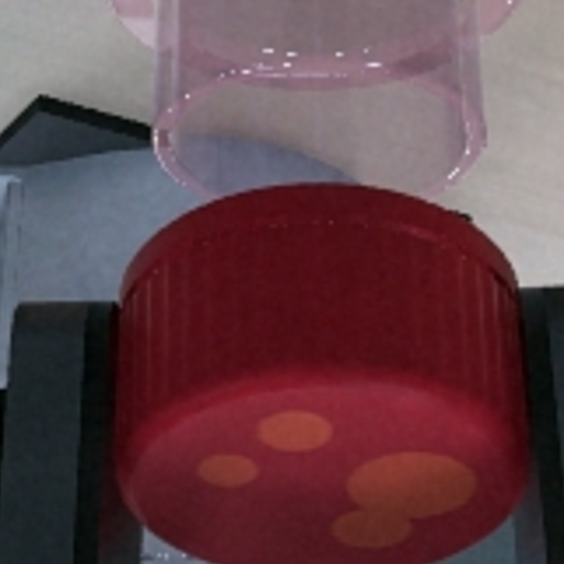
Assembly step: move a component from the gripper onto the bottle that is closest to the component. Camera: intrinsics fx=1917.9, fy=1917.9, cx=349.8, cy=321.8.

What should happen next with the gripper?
Tilt the component's back end 12.7 deg further from the camera, pivoting on its leading end. Move the component 3.3 mm nearer to the camera. Then push it straight on.

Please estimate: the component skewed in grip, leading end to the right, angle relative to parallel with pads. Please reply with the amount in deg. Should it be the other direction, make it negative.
0.9

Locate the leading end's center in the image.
[320, 307]

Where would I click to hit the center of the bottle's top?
[319, 148]

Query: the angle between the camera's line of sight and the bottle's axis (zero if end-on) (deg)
62.4 deg

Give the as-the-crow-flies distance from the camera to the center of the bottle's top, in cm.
14.3 cm

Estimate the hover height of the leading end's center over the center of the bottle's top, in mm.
11.4 mm

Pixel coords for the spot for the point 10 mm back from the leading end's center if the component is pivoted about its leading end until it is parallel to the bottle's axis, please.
[321, 436]
